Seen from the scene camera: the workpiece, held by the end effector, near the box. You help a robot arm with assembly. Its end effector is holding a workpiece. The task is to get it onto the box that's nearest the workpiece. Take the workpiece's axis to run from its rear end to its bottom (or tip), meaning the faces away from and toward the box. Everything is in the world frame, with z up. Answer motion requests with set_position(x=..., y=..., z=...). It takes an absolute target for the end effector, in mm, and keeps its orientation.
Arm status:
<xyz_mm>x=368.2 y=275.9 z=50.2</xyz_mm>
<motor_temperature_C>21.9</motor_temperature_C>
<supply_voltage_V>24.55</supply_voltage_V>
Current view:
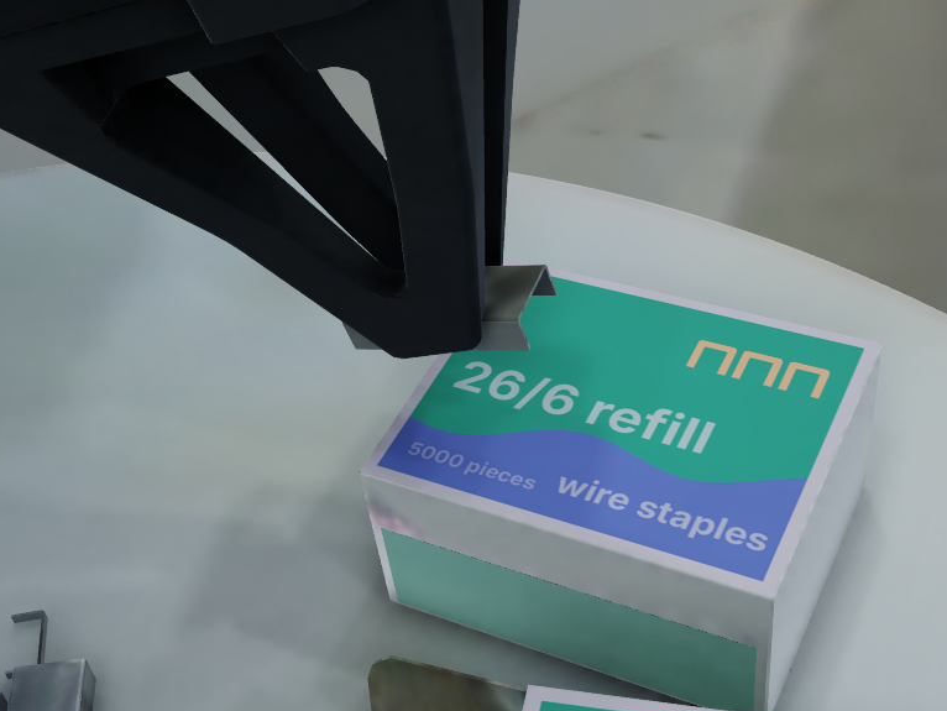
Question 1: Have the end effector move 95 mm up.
set_position(x=368.2, y=275.9, z=145.2)
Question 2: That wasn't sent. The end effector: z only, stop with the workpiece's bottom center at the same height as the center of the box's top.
set_position(x=368.2, y=275.9, z=34.6)
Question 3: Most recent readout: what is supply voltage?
24.55 V
